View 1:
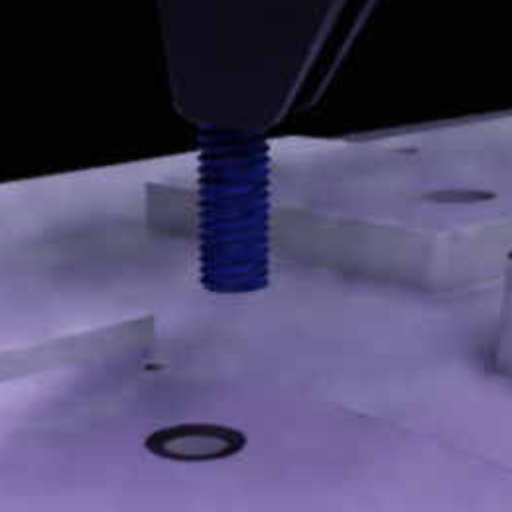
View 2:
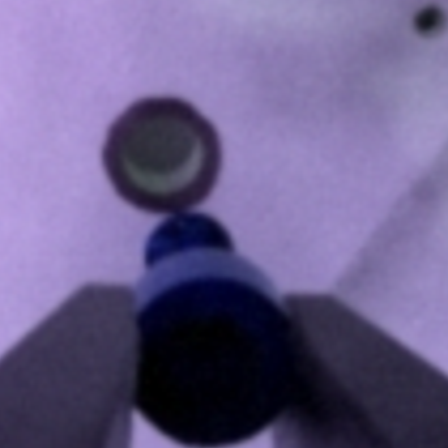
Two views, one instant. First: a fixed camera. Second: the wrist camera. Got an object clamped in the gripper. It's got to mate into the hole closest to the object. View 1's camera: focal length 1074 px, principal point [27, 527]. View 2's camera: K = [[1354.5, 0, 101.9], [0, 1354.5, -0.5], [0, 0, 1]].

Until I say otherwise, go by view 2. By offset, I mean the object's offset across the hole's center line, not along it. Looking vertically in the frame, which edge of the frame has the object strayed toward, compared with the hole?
The bottom edge
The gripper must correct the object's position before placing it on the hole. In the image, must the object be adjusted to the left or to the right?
To the left
